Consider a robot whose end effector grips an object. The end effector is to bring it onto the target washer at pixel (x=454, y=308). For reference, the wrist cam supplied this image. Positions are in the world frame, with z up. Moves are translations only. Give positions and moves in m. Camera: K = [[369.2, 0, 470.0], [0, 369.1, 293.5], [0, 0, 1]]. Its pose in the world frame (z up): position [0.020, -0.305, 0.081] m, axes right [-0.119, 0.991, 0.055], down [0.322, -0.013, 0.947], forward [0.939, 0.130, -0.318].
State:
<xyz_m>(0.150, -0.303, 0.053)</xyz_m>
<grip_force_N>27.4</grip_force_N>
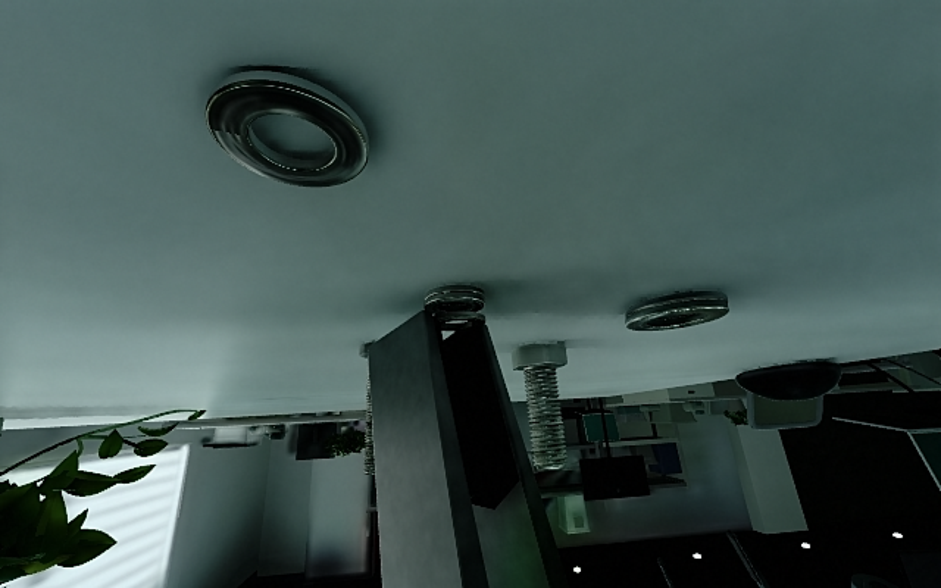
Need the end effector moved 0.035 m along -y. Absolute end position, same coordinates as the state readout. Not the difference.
(0.150, -0.338, 0.053)
